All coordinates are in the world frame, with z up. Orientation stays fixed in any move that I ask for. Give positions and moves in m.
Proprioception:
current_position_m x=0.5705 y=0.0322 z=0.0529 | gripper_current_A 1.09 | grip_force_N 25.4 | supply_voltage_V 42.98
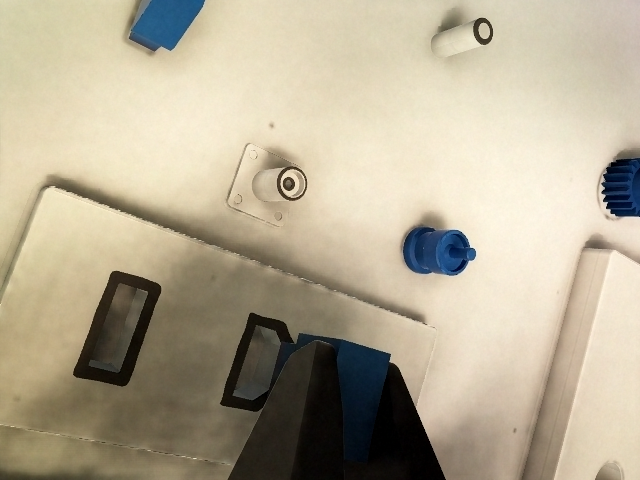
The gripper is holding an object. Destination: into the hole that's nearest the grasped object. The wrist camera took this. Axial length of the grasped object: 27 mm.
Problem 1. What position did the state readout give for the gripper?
x=0.5705 y=0.0322 z=0.0529

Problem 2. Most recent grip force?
25.4 N

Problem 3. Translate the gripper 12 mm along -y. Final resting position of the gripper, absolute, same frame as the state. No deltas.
x=0.5705 y=0.0202 z=0.0529

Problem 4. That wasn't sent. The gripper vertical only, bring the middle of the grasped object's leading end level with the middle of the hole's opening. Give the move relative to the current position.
x=0.0000 y=0.0000 z=-0.0200
